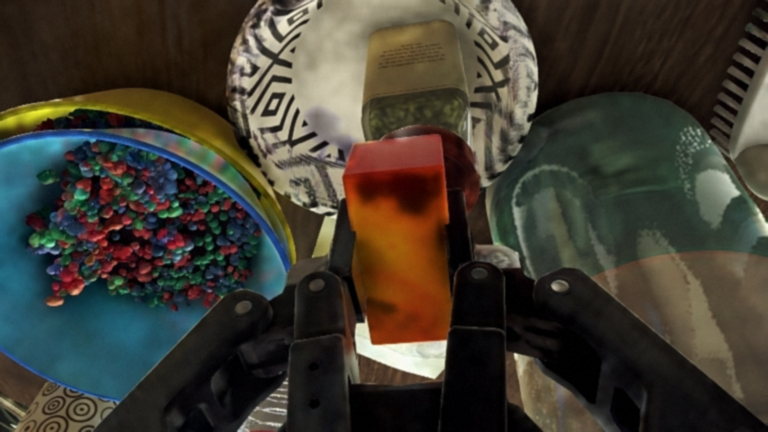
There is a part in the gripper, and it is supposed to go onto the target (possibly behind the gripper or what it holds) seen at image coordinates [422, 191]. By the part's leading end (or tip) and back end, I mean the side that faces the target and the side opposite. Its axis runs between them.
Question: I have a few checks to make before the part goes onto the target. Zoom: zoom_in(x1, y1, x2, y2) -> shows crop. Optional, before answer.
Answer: zoom_in(270, 90, 540, 360)
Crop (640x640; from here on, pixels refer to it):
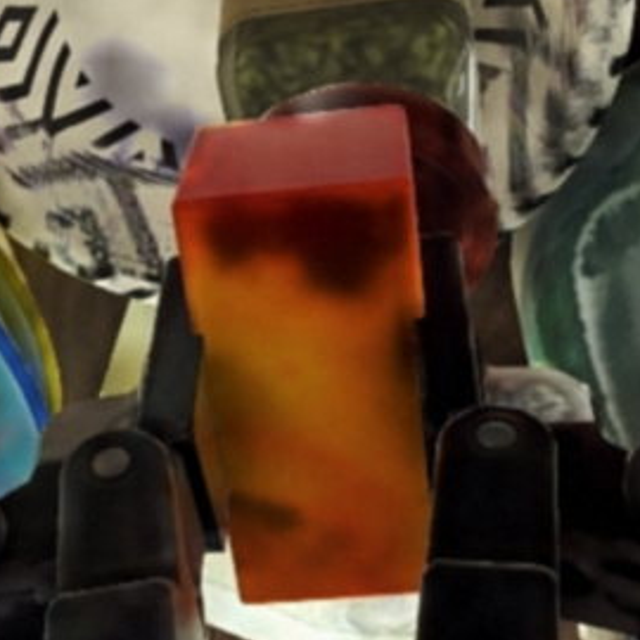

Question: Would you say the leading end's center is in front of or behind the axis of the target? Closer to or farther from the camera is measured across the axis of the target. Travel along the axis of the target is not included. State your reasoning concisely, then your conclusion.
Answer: Leading end at (323, 308), target at (360, 240)
Gap along the axis ≈ 23.4 mm
Pushed straight on, it lands at (323, 208)
Its miss has a component of 33.5 px toward the viewer
Scale that way ≈ 4.92 px/mm
Offset = 33.5 / 4.92 = 6.8 mm
Answer: in front

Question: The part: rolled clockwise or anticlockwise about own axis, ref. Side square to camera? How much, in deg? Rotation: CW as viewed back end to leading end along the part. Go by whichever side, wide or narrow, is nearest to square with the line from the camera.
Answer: 9° anticlockwise

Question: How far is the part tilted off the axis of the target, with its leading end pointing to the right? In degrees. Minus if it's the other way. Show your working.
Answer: Leading end at (323, 308)
20 mm back along its center line: (320, 376)
If it were straight, that would be at (324, 409)
The difference has a component of 2.8 px to the left
At about 7.59 px/mm, that's 2.8 / 7.59 = 0.4 mm
Its back end leans asin(0.4 / 20) = 1° that way, so its leading end points to the right
Answer: 1

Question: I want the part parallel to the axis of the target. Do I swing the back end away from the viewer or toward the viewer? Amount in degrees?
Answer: 16° away

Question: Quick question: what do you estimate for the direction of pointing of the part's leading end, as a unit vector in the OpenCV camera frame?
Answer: [0.06, -0.44, 0.90]

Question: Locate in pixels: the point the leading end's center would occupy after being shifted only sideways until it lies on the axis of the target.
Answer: (364, 341)

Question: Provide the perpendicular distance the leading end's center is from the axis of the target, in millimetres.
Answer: 8.9
